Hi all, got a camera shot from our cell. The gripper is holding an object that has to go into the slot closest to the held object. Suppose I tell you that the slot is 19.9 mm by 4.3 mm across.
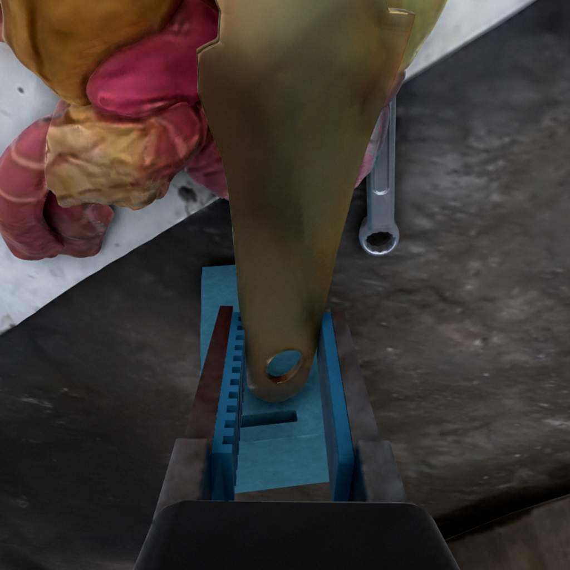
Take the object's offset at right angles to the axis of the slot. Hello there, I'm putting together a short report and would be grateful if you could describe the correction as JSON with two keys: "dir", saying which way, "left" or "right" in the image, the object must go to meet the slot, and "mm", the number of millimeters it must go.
{"dir": "left", "mm": 4}
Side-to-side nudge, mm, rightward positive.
-4 mm
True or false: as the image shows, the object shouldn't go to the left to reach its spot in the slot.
False
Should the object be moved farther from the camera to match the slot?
No
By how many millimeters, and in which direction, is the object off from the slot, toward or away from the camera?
2 mm away from the camera
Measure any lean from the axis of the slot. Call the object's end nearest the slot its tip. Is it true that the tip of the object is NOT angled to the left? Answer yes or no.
no
